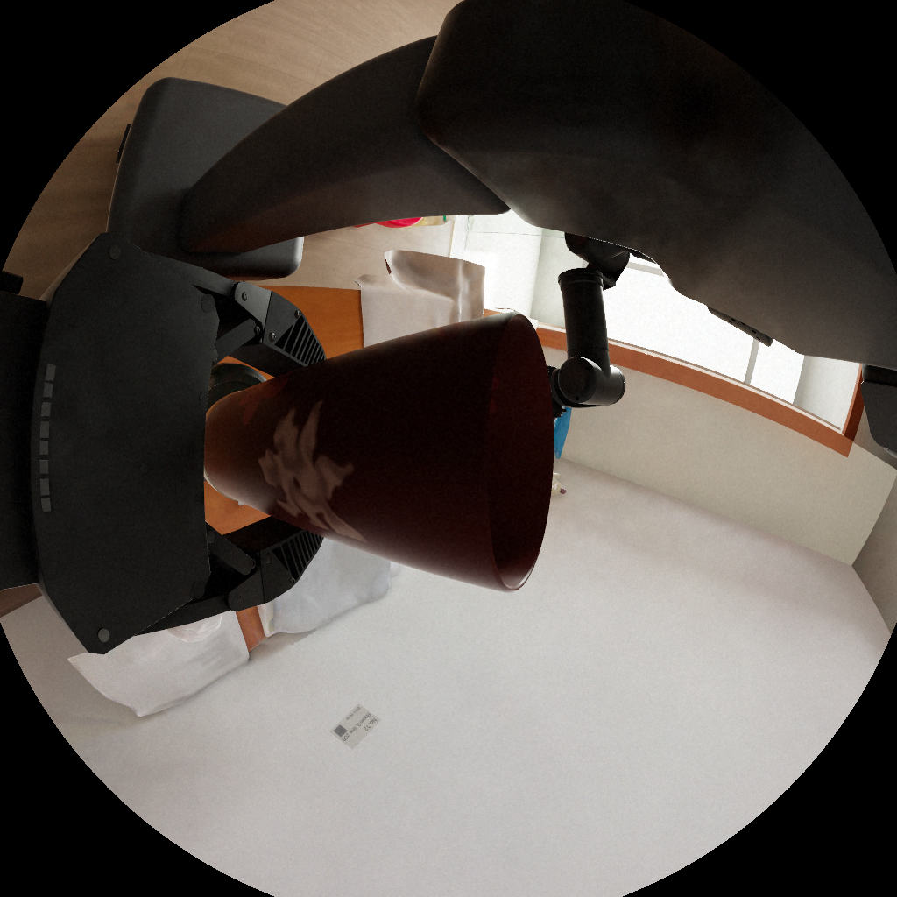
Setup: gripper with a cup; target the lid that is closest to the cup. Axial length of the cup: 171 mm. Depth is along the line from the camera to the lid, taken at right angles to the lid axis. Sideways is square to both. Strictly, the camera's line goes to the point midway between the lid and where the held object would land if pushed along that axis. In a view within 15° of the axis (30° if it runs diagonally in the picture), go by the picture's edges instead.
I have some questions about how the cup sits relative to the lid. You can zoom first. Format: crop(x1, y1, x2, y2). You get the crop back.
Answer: crop(40, 260, 590, 810)
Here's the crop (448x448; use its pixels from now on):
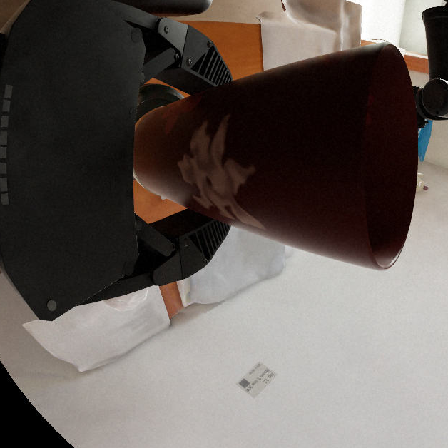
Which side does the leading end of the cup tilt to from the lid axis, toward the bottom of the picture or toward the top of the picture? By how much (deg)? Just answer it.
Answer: Down, 15°
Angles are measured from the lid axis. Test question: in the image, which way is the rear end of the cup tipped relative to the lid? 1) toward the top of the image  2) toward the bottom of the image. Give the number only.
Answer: 1
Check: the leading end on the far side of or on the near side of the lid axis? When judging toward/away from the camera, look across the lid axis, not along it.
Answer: Near side
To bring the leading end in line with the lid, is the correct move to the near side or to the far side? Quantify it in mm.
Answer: Far side, 9 mm
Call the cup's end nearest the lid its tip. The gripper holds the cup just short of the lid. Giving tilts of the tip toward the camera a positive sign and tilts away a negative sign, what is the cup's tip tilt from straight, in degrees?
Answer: -8°
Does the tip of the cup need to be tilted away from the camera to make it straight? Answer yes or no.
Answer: no
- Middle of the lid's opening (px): (156, 137)
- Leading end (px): (164, 151)
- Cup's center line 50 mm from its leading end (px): (199, 152)
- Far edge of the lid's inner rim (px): (182, 155)
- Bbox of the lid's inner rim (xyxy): [121, 97, 188, 174]
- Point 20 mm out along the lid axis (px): (166, 143)
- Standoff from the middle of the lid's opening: 39 mm
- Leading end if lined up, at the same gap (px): (176, 150)
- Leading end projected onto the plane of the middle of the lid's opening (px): (145, 137)
